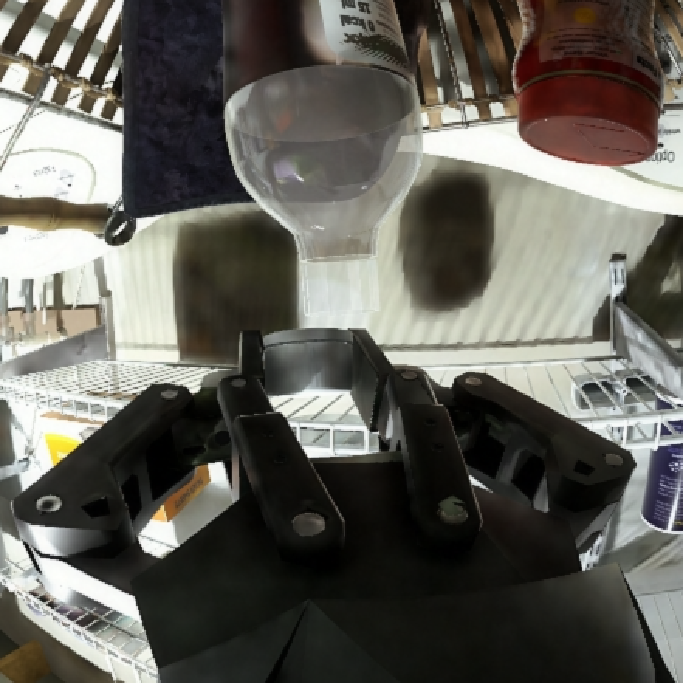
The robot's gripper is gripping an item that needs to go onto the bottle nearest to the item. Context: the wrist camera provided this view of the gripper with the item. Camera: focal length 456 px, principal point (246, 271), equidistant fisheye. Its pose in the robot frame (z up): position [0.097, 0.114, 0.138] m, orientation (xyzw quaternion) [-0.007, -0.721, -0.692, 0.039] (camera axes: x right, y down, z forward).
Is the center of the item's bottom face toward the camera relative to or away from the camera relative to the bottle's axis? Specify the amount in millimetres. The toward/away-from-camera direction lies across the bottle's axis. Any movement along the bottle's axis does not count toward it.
Unclear from this view: somewhere between 3 mm toward and 26 mm away. A closer look or another angle would help.

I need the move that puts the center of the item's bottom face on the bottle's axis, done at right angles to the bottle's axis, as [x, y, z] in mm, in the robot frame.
[-11.2, -5.4, 0.0]

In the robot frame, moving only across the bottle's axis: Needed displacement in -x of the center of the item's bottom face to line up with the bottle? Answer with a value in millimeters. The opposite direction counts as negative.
11

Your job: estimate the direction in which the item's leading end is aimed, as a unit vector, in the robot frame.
[-0.05, 0.26, -0.96]

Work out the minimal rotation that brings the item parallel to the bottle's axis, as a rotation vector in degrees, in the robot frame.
[-15, -3, 0]

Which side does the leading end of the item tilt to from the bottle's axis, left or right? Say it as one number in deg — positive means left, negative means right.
0

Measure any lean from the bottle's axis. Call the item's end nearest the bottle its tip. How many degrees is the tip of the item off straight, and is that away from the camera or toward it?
15°, away from the camera

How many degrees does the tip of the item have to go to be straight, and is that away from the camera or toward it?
15°, toward the camera
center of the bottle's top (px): (341, 312)
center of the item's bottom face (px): (307, 336)
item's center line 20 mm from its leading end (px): (310, 393)
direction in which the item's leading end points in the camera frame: [-0.03, -0.95, 0.30]
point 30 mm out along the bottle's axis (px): (345, 399)
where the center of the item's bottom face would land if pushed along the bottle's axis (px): (306, 314)
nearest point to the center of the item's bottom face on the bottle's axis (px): (342, 334)
